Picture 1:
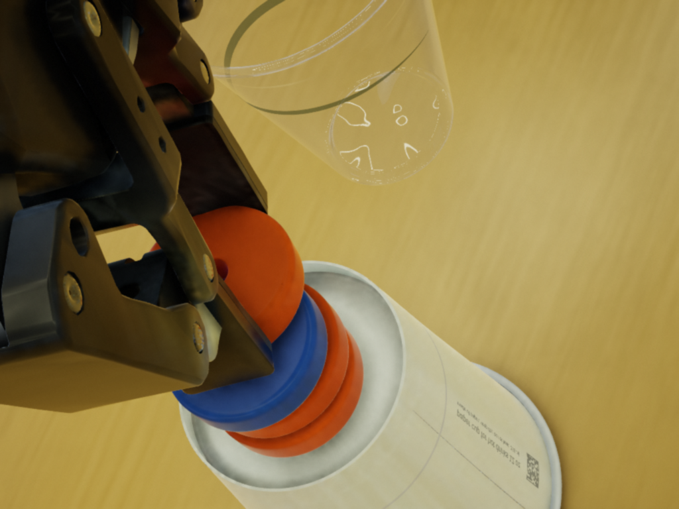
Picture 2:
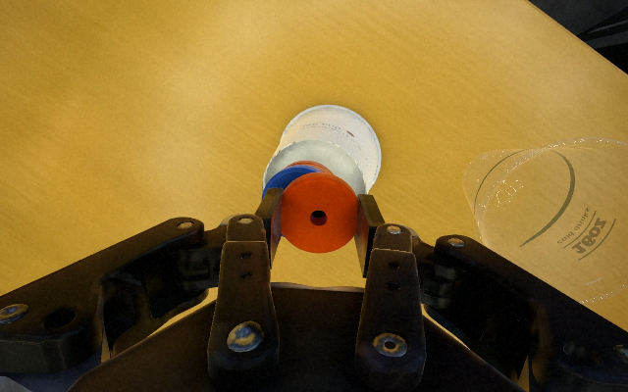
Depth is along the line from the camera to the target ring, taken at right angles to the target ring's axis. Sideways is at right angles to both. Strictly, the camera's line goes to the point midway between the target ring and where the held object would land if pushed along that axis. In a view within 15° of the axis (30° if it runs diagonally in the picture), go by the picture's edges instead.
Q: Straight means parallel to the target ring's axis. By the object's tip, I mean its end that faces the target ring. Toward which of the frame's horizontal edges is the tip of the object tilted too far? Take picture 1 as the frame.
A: Toward the bottom edge
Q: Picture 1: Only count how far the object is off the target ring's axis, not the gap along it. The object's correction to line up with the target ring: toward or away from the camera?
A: Toward
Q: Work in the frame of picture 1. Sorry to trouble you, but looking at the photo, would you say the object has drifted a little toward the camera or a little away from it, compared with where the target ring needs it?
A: away
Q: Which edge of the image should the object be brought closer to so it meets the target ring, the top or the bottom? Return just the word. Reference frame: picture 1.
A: bottom
